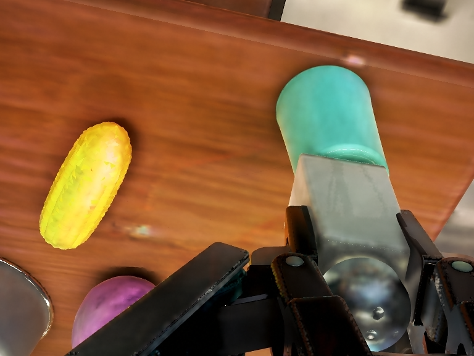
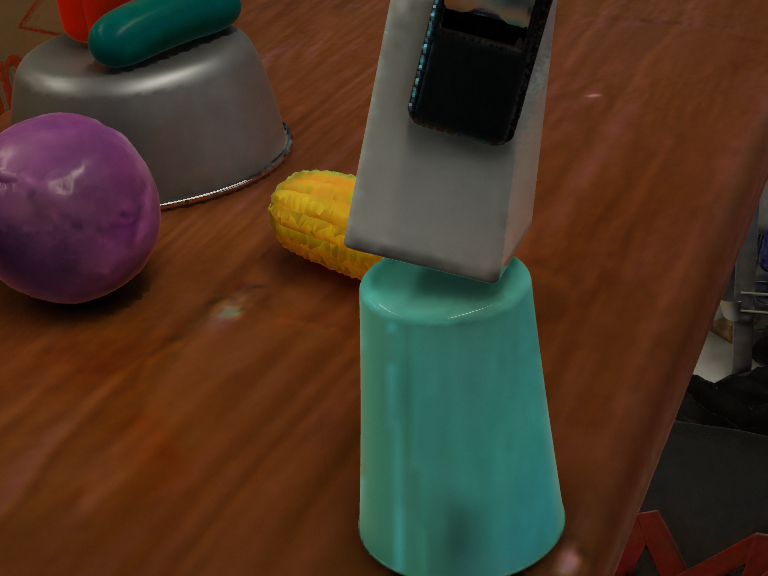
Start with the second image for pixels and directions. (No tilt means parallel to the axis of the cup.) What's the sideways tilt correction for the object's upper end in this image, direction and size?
Left, 12°

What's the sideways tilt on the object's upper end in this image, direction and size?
Right, 12°

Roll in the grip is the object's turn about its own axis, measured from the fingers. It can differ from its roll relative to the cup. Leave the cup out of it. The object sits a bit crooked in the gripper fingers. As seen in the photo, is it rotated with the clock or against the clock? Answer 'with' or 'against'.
with

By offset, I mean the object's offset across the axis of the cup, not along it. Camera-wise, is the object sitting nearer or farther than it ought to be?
farther
